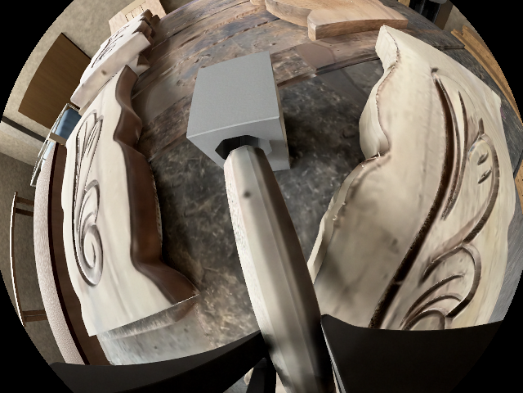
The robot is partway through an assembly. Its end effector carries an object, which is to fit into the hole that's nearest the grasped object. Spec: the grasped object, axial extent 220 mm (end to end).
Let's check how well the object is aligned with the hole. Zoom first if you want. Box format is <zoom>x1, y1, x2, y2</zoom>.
<zoom>110, 60, 370, 320</zoom>
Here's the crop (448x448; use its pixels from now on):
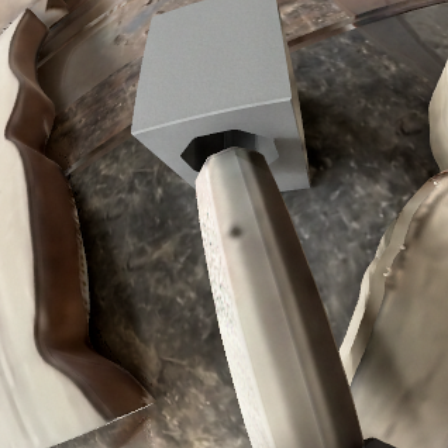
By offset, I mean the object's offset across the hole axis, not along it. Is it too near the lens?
Yes
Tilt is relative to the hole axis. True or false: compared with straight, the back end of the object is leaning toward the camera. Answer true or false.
true
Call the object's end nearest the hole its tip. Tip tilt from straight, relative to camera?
15° away from the camera.
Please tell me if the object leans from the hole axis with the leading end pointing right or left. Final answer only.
left
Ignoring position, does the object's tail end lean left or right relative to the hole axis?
right
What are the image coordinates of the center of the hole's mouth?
[230, 156]
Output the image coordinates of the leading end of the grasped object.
[231, 167]
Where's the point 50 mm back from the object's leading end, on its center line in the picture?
[275, 326]
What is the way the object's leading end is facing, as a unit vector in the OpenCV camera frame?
[-0.26, -0.85, 0.46]
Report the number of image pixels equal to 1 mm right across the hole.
3.1
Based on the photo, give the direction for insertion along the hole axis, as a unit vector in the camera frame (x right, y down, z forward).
[-0.06, -0.97, 0.23]
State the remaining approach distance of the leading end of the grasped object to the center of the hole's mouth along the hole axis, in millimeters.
5.2 mm
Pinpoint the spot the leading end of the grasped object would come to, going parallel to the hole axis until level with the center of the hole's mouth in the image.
[230, 153]
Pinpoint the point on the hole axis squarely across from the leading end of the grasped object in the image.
[230, 170]
